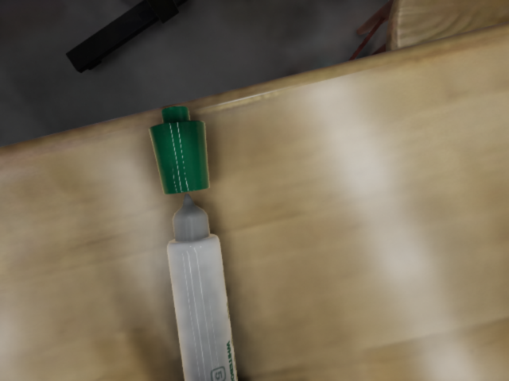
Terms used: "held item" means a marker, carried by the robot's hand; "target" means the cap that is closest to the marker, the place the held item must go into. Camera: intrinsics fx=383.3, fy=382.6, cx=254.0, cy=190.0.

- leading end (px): (186, 193)
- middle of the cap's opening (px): (187, 191)
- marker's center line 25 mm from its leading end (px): (196, 267)
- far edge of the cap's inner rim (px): (186, 190)
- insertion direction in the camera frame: [-0.14, -0.99, -0.05]
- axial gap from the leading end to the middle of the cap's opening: 1 mm
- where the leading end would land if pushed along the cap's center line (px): (186, 191)
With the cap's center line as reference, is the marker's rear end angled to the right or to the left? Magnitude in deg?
1.0° left
